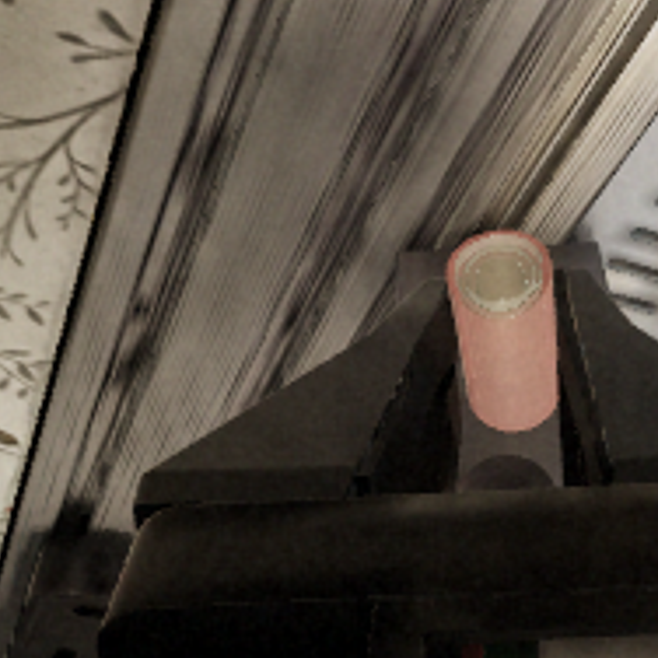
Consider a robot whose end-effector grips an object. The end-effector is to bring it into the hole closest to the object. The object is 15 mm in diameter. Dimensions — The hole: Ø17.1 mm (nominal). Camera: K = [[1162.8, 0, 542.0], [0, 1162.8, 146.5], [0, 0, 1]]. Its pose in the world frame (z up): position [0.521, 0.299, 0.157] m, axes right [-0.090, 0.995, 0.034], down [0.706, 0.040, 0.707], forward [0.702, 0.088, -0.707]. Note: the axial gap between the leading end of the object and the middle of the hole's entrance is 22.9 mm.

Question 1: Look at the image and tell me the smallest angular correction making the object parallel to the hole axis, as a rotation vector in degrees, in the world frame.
[0, -6, -8]
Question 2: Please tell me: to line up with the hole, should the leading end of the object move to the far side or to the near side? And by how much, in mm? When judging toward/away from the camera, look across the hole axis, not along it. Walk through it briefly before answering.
Leading end at [514, 389], hole at [508, 499]
Gap along the axis ≈ 22.9 mm
Pushed straight in, it lands at [504, 461]
Its miss has a component of 36.6 px to the far side
Scale that way ≈ 5.22 px/mm
Offset = 36.6 / 5.22 = 7.0 mm
Answer: Near side, 7.0 mm
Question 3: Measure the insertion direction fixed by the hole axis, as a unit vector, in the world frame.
[1.00, 0.00, 0.00]
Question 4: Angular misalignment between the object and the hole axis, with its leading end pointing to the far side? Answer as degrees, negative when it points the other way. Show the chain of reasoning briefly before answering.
Leading end at [514, 389]
30 mm back along its center line: [501, 290]
If it were straight, that would be at [529, 272]
The difference has a component of 20.2 px to the near side
At about 5.49 px/mm, that's 20.2 / 5.49 = 3.7 mm
Its rear end leans asin(3.7 / 30) = 7° that way, so its leading end points to the far side
Answer: 7
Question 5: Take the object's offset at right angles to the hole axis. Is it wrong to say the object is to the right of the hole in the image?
Yes
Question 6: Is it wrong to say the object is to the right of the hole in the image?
Yes
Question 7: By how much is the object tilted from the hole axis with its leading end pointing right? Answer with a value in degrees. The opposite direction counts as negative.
7
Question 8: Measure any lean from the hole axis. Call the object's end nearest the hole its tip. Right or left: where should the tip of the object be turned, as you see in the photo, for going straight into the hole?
left
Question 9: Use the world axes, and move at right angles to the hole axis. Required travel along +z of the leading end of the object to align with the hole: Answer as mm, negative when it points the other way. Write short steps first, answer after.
Move right ≈ 1.6 mm, along [0.00, 0.99, 0.13]
Move to the far side ≈ -7.0 mm, along [0.00, 0.13, -0.99]
z: 1.6 × 0.13 + -7.0 × -0.99 = 7.1 mm
Answer: 7.1
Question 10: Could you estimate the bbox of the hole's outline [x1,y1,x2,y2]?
[459, 455, 558, 546]
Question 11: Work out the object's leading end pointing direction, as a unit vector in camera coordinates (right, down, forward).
[0.04, 0.63, 0.78]
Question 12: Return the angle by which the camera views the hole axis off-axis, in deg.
28°
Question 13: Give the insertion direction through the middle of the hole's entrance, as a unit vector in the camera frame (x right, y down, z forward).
[-0.09, 0.71, 0.70]
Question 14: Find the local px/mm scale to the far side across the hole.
5.3
